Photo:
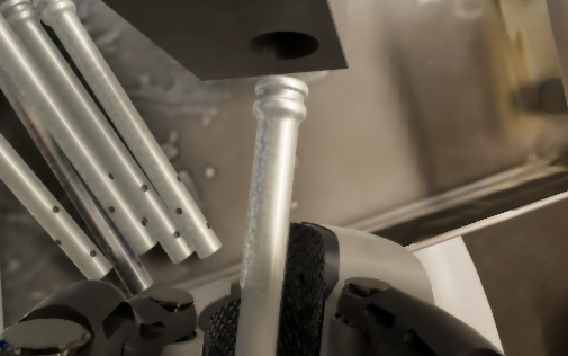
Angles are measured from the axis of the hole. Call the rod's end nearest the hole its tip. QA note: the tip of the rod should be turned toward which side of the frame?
Left
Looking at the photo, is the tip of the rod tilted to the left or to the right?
To the right.
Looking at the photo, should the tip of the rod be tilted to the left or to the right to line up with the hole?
To the left.
